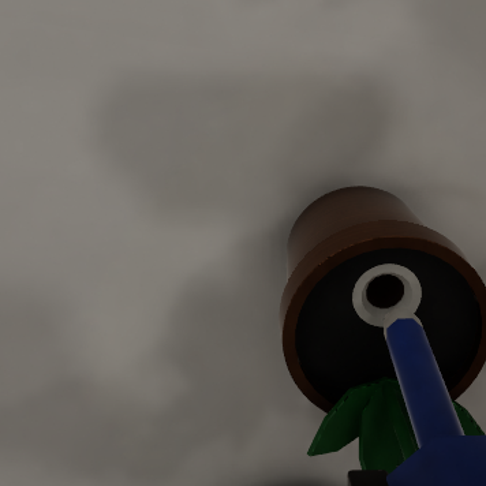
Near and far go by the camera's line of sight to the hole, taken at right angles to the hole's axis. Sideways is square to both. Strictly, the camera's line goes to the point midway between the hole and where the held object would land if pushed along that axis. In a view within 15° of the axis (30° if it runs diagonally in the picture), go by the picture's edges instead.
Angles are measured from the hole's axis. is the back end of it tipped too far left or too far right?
left
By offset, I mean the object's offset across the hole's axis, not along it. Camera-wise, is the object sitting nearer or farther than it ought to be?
nearer
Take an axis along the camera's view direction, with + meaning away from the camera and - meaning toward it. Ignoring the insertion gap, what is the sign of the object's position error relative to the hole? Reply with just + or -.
-
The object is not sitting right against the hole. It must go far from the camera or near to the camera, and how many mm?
Far from the camera, by 7.3 mm.
